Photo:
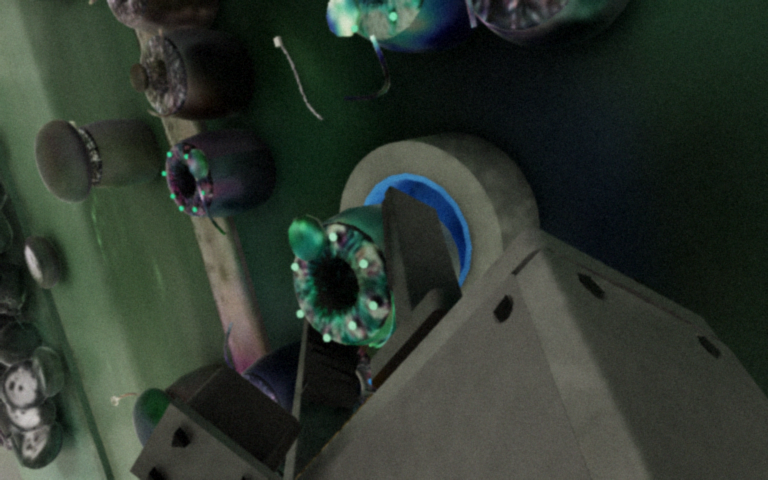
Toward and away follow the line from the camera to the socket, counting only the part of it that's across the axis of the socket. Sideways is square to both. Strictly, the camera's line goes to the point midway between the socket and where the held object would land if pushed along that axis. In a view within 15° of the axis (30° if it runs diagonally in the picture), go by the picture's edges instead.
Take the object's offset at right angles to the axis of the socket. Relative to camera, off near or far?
Near
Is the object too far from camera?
No
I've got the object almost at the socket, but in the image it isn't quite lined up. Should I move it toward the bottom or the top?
top
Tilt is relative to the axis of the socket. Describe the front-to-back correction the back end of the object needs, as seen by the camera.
Leaning away from the camera
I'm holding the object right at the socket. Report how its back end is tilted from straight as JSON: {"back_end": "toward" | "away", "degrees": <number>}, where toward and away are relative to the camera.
{"back_end": "toward", "degrees": 6}
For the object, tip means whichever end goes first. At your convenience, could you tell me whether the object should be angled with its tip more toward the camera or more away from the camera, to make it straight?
Toward
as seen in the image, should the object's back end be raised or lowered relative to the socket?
it should be lowered.
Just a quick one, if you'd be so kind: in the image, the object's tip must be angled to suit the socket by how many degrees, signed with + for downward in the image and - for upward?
-5°
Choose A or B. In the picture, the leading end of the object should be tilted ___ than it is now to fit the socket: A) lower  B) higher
B
